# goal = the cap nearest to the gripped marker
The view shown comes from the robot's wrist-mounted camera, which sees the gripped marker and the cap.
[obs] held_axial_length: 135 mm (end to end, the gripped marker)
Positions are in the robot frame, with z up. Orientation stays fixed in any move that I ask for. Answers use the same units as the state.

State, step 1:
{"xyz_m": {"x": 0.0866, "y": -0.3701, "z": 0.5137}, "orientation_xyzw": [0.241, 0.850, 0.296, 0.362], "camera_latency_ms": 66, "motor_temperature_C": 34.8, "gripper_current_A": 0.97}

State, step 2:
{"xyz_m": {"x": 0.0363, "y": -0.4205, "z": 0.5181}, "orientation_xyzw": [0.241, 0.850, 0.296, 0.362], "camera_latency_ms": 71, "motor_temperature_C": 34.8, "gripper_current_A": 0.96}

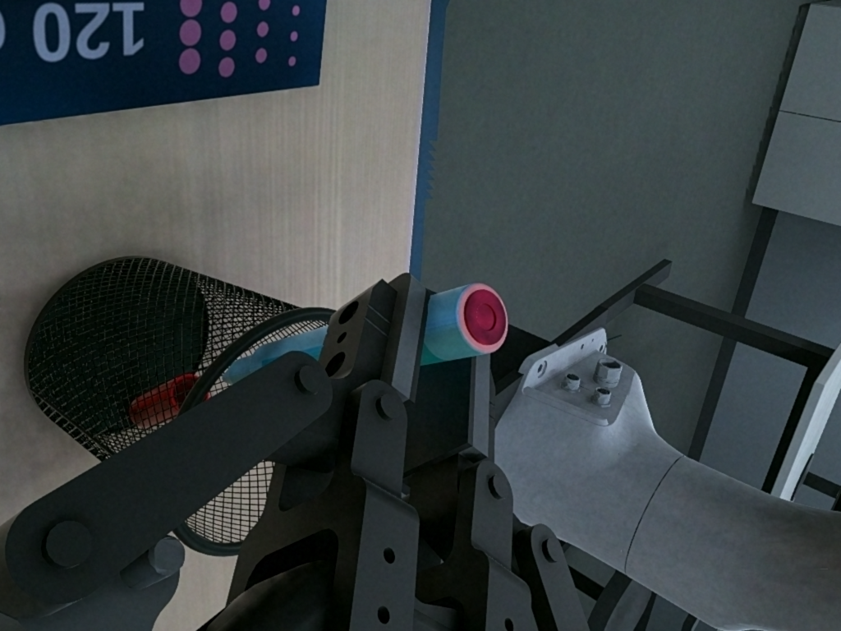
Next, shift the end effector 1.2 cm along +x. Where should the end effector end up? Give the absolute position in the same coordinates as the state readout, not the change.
{"x": 0.0483, "y": -0.4205, "z": 0.5181}
